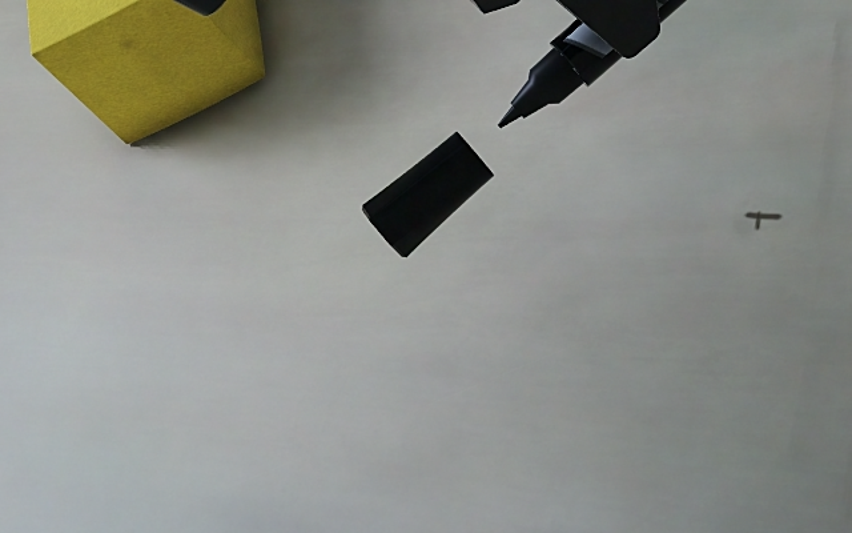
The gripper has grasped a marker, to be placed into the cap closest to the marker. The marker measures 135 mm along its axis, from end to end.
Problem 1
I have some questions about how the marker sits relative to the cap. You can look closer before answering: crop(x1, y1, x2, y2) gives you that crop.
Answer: crop(420, 50, 580, 210)
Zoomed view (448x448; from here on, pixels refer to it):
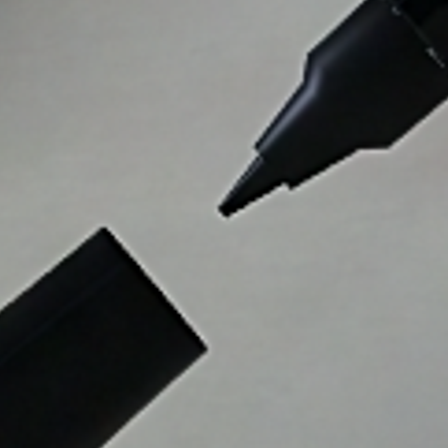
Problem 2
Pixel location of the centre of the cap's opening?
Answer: [156, 287]
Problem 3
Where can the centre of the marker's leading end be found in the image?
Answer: [221, 213]
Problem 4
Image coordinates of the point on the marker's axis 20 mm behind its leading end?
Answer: [390, 63]
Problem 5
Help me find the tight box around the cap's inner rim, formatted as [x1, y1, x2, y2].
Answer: [112, 235, 200, 339]
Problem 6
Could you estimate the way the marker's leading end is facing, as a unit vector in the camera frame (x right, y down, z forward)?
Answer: [-0.75, 0.66, 0.06]
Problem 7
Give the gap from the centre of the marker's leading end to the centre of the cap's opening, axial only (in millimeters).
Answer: 8.7 mm
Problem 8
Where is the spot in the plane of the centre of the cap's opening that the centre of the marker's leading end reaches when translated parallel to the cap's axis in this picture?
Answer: [147, 276]
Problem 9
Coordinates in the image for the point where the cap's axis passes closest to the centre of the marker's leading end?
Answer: [230, 224]
